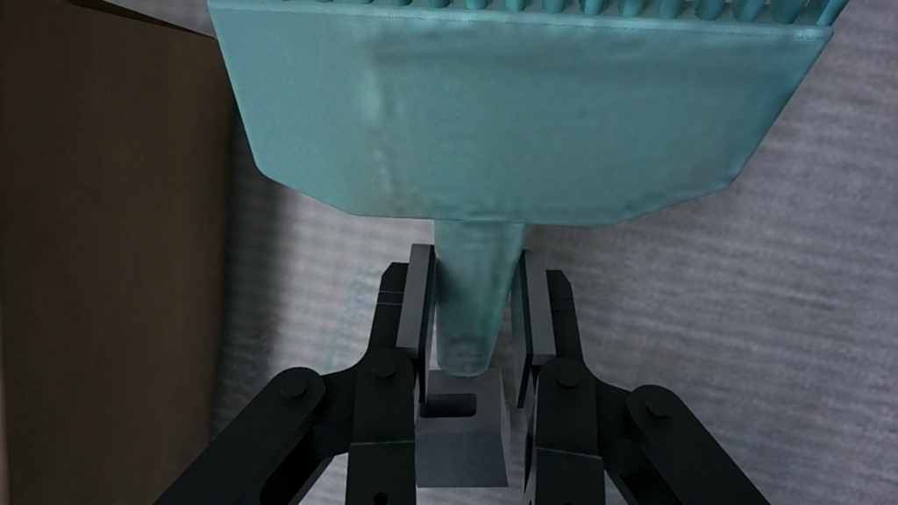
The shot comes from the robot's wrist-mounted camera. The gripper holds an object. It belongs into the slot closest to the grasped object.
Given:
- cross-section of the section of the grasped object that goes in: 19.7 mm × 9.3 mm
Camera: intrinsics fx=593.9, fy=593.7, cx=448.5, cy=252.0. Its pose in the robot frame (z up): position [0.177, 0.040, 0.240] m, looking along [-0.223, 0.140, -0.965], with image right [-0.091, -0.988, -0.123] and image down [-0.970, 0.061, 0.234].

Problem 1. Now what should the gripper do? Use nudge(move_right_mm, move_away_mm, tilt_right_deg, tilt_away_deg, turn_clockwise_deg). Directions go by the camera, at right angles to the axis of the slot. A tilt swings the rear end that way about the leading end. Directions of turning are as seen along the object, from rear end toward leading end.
nudge(-7.7, -3.6, -8, 14, 1)
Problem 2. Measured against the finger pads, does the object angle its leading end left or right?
left
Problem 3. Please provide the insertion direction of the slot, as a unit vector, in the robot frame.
[-0.90, 0.00, -0.43]
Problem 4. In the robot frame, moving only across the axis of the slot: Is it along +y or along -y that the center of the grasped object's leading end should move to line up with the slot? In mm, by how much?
+y, 7 mm
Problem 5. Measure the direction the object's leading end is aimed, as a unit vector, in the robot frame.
[-0.78, 0.19, -0.59]
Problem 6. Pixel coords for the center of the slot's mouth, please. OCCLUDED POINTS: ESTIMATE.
(448, 405)
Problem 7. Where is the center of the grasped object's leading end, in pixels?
(462, 366)
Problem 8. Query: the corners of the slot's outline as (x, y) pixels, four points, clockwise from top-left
(421, 394), (477, 392), (476, 416), (418, 418)
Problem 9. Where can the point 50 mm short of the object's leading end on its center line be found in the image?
(473, 280)
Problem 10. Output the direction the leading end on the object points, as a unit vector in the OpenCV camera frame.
[-0.04, 0.64, 0.77]
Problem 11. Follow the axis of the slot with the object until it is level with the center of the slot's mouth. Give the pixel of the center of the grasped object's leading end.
(467, 393)
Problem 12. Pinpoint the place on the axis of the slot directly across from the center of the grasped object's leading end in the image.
(442, 378)
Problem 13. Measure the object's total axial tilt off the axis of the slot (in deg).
16°
